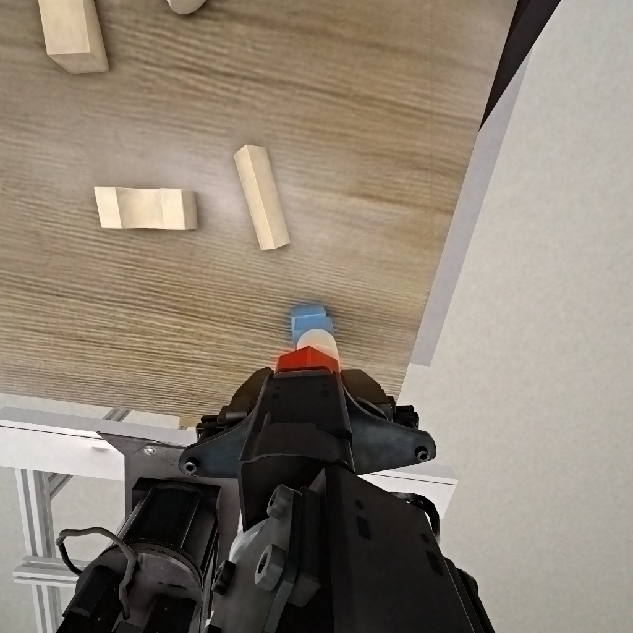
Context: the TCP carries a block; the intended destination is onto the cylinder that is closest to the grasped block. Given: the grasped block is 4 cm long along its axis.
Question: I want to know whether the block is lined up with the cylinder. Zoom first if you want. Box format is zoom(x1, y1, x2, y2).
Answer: zoom(260, 320, 360, 420)
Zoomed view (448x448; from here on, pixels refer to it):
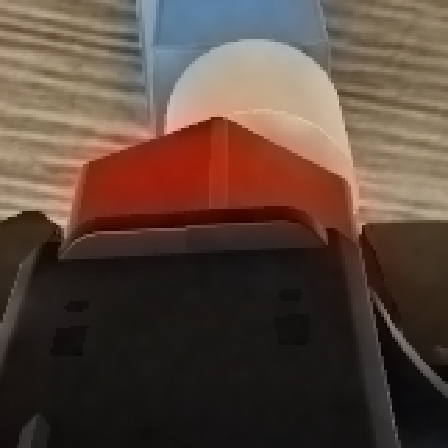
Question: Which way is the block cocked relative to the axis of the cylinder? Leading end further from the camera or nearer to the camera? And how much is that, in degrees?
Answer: 1 degree nearer
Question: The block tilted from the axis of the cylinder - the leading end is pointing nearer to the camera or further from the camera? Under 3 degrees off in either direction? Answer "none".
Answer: none
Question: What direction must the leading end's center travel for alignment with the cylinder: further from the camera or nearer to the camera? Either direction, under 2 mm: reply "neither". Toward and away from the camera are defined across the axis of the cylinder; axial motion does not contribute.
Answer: nearer
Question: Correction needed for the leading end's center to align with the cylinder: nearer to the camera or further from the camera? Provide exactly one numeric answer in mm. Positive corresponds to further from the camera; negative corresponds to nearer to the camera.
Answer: -4.5
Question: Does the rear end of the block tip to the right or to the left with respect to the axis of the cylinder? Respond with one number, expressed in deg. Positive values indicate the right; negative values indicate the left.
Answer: -1
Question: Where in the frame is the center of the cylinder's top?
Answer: [259, 203]
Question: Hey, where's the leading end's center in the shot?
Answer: [222, 239]
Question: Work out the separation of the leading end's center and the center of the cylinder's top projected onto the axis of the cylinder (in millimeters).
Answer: 2.1
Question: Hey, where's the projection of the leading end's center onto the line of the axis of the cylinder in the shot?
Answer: [260, 209]
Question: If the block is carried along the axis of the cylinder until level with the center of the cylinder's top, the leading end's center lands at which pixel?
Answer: [222, 232]
